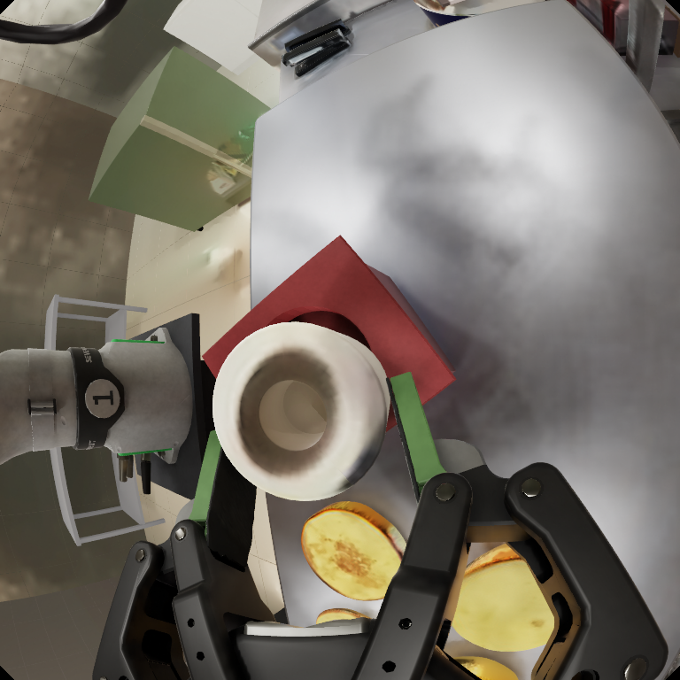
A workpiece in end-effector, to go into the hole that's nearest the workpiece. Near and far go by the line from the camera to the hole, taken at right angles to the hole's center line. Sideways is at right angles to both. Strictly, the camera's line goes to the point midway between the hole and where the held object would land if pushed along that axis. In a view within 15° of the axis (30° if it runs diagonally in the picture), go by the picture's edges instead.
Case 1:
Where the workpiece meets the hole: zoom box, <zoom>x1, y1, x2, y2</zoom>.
<zoom>150, 270, 490, 610</zoom>
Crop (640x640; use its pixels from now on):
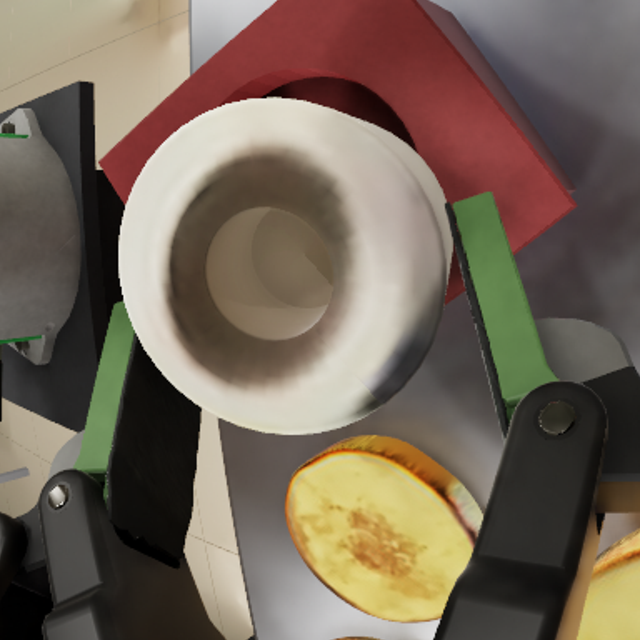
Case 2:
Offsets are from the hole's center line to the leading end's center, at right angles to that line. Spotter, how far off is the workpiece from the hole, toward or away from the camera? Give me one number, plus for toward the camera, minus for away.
+3 mm
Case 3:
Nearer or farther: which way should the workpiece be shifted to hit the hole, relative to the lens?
Farther
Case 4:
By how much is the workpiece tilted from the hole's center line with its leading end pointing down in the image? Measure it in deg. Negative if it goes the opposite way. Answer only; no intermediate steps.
1
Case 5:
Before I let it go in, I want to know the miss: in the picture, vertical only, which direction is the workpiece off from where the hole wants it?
Down
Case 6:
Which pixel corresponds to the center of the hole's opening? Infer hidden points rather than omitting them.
(299, 192)
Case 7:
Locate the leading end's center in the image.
(330, 239)
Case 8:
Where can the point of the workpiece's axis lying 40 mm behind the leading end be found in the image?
(278, 268)
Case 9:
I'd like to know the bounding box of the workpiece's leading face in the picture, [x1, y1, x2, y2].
[217, 116, 453, 354]
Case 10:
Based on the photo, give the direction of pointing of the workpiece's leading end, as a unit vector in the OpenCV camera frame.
[0.18, 0.04, 0.98]
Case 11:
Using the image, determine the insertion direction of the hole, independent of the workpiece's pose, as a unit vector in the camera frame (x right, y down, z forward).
[0.19, 0.02, 0.98]
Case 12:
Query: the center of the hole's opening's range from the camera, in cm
14.9 cm
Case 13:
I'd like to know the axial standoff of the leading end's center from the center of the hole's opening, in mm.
4 mm
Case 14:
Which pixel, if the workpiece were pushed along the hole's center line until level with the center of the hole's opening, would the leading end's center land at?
(333, 236)
